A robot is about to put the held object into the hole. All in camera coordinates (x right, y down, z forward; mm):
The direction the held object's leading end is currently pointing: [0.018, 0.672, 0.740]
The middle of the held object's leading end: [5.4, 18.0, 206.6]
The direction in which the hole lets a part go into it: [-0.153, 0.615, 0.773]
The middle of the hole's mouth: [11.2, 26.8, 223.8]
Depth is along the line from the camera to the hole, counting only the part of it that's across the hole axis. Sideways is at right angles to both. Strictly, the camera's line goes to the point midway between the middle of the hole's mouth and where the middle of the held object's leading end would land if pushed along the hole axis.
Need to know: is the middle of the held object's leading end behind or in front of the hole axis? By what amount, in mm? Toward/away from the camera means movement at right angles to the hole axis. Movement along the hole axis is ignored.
in front, 6.2 mm
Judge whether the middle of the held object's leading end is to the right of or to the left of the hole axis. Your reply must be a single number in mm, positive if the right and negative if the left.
-7.1
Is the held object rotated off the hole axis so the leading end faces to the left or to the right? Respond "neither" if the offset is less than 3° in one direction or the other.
right
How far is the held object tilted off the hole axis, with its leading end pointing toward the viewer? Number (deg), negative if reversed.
1
